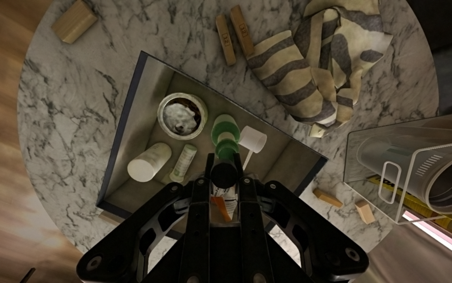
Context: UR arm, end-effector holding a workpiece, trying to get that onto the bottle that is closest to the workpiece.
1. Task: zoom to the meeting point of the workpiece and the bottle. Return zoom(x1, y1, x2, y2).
zoom(170, 110, 270, 210)
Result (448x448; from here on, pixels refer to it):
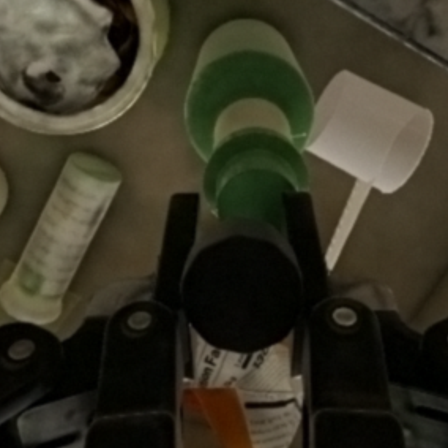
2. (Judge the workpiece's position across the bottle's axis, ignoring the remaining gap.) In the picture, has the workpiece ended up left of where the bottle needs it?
Yes
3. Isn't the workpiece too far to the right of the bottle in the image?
No
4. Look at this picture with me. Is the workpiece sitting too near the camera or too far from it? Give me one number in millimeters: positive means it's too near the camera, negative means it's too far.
-2.8 mm
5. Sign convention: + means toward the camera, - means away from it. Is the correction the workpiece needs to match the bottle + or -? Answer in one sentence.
The correction is +.
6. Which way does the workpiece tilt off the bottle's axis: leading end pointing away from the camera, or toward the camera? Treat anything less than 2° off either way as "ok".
Away
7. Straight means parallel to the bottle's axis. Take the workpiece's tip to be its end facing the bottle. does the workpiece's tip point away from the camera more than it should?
yes
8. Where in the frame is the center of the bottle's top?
[258, 208]
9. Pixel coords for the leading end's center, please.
[241, 270]
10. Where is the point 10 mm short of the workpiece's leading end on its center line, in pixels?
[241, 288]
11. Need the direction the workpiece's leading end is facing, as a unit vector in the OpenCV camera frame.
[-0.01, -0.13, 0.99]
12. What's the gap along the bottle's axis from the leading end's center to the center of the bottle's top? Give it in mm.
23.4 mm
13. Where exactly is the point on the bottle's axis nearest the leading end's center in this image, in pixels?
[262, 256]
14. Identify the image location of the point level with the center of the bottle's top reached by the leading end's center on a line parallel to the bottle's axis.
[240, 220]
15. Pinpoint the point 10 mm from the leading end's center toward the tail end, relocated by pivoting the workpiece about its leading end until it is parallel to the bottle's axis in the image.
[242, 297]
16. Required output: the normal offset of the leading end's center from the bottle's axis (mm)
5.2
